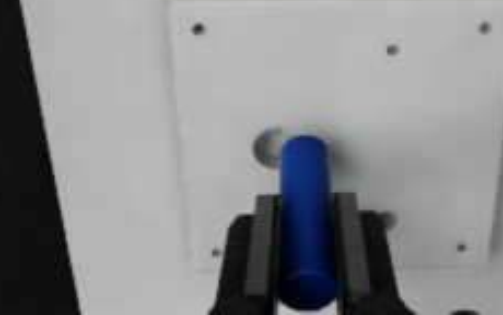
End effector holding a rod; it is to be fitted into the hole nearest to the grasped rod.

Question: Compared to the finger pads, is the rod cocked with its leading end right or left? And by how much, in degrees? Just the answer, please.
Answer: 1° left
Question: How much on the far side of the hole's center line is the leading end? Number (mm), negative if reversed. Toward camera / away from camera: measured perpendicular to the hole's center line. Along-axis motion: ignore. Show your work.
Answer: Leading end at [304, 152], hole at [278, 149]
Gap along the axis ≈ 5.6 mm
Pushed straight in, it lands at [304, 142]
Its miss has a component of 8.3 px closer to the camera
Scale that way ≈ 2.45 px/mm
Offset = 8.3 / 2.45 = 3.4 mm
So: -3.4
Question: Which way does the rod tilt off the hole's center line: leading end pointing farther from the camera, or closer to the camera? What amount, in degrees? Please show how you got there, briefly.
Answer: If it were straight, the rod would be seen about 38° from end-on
It's seen about 44° from end-on
Its back end leans 44 - 38 = 6° farther from the camera, so its leading end points closer to the camera
So: 6° closer
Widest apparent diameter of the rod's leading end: 49 px
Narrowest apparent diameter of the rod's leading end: 36 px
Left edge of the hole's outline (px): [252, 148]
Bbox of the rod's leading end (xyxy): [280, 133, 328, 170]
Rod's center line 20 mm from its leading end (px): [305, 201]
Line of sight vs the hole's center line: 38°
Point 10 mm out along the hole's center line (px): [276, 169]
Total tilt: 7°
